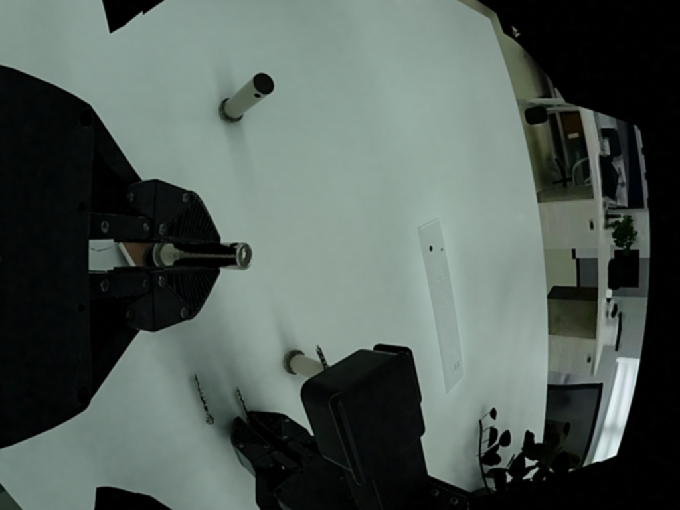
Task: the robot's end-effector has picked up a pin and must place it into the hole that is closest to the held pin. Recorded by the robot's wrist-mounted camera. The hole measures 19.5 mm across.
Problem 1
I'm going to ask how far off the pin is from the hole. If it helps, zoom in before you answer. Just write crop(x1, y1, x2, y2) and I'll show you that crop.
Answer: crop(80, 170, 250, 340)
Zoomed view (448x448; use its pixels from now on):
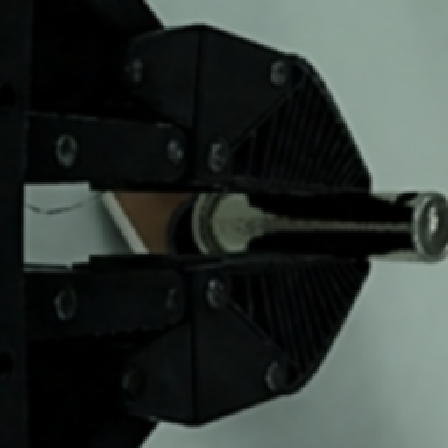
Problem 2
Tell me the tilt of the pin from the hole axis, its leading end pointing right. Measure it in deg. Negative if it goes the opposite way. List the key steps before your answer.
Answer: Leading end at (220, 221)
50 mm back along its center line: (381, 226)
If it were straight, that would be at (275, 219)
The difference has a component of 115.9 px right
At about 4.96 px/mm, that's 115.9 / 4.96 = 23.4 mm
Its tail end leans asin(23.4 / 50) = 28° that way, so its leading end points left
Answer: -28
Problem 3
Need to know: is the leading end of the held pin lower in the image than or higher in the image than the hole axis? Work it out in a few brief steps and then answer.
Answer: Leading end at (220, 221), hole at (208, 238)
Gap along the axis ≈ 35.1 mm
Pushed straight in, it lands at (194, 222)
Its miss has a component of 15.2 px up in the image
Scale that way ≈ 3.8 px/mm
Offset = 15.2 / 3.8 = 4.0 mm
Answer: higher
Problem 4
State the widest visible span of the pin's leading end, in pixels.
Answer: 80
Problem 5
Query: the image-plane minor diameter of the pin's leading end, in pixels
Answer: 58
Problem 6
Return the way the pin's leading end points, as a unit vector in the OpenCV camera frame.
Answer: [-0.93, -0.02, 0.36]
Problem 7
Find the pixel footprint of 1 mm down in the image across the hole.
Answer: 3.8
